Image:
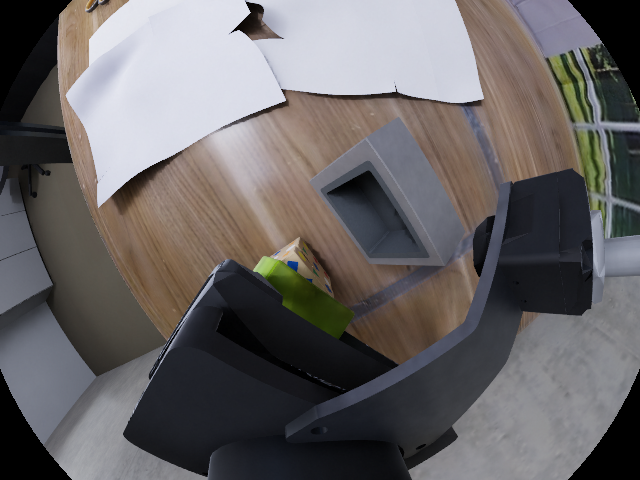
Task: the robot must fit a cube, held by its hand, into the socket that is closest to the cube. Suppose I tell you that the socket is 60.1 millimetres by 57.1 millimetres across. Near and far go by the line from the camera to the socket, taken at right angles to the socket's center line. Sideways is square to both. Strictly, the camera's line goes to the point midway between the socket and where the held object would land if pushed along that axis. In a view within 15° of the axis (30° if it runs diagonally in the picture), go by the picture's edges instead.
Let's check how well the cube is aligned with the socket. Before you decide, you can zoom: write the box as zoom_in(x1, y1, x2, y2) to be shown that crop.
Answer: zoom_in(200, 100, 480, 380)
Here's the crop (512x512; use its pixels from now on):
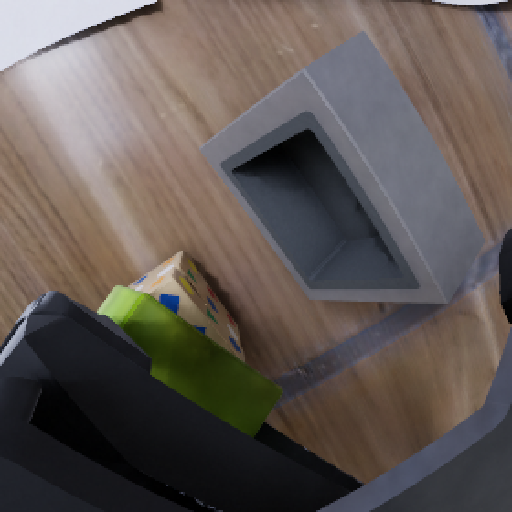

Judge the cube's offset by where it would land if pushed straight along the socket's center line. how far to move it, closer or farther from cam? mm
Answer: closer, 14.9 mm

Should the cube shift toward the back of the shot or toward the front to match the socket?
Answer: Toward the front

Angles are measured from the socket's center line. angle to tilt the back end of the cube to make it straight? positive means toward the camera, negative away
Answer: +7°
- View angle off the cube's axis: 86 deg
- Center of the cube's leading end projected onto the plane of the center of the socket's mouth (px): (296,232)
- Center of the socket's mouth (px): (310,218)

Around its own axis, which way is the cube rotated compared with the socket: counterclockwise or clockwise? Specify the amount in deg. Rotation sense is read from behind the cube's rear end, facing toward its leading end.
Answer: Clockwise, 1 deg
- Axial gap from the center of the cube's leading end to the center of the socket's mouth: 58.2 mm
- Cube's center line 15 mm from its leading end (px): (169,367)
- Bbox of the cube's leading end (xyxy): [117, 283, 286, 390]
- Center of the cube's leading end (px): (192,332)
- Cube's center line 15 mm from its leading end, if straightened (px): (162,361)

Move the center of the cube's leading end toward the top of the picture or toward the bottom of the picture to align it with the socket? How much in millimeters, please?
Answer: Up, 0.2 mm

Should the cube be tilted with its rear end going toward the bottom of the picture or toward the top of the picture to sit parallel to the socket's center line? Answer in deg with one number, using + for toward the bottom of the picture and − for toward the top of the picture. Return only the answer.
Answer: -12

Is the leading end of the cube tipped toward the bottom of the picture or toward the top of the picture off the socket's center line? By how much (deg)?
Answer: Up, 12 deg
